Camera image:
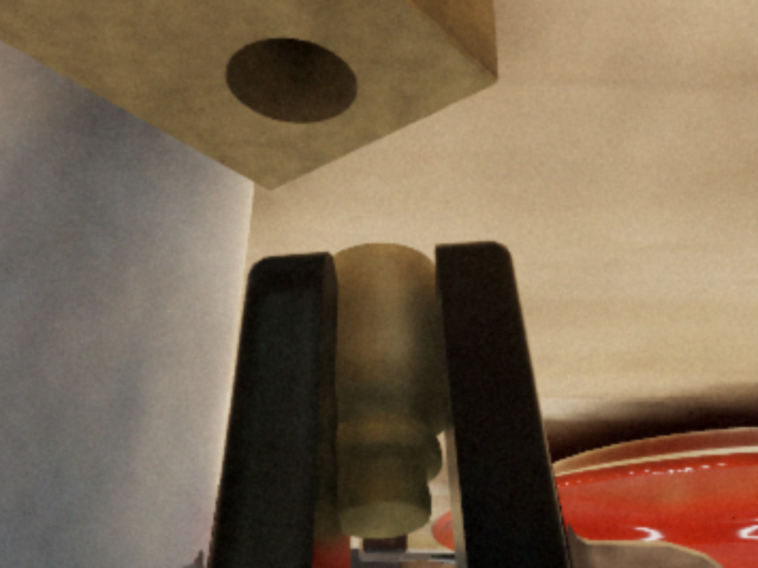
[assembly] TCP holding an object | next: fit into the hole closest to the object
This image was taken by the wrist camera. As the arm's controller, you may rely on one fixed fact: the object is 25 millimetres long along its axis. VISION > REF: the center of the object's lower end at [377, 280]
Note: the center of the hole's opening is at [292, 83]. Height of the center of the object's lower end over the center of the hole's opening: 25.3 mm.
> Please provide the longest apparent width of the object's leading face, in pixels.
131

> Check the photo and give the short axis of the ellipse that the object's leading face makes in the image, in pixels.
78

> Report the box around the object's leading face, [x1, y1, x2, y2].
[312, 238, 442, 317]

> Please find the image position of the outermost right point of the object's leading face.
[442, 281]

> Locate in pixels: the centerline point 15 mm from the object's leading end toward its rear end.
[381, 413]

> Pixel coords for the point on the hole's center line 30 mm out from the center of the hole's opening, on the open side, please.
[267, 320]

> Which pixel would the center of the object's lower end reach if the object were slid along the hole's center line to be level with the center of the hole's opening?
[383, 87]

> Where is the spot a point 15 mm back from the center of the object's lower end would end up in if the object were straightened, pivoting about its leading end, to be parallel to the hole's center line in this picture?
[373, 425]

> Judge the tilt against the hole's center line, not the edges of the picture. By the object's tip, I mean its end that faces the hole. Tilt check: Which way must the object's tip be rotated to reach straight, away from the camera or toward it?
The tip must be rotated 11° toward the camera.

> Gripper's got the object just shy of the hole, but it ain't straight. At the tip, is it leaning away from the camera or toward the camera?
Away

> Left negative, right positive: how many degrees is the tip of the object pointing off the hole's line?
-2°
